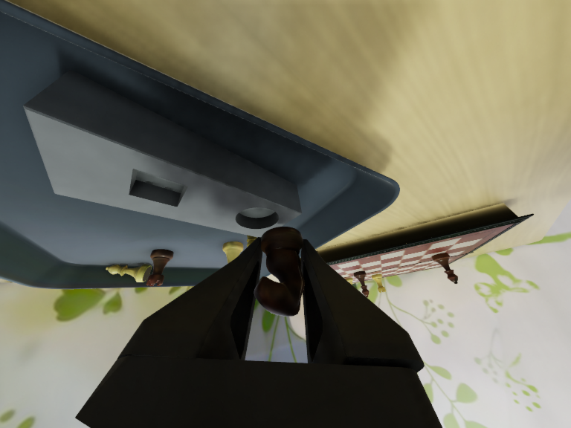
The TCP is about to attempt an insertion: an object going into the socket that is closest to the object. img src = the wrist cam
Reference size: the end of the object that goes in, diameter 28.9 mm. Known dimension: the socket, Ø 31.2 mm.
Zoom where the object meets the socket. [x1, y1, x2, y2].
[180, 170, 360, 350]
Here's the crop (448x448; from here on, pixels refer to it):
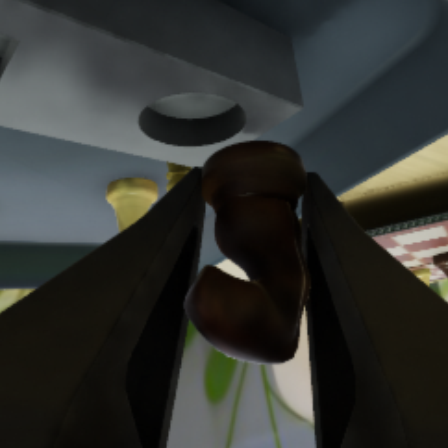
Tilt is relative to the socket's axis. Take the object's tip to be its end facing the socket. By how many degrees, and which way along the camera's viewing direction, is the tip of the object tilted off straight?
8° away from the camera
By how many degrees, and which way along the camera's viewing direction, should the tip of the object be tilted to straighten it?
8° toward the camera
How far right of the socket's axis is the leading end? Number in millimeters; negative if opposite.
15.9
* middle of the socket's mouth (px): [193, 122]
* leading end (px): [252, 168]
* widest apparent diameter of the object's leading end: 102 px
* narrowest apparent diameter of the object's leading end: 54 px
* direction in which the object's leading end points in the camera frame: [-0.10, -0.77, 0.63]
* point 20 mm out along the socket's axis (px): [195, 187]
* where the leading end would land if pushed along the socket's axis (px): [247, 118]
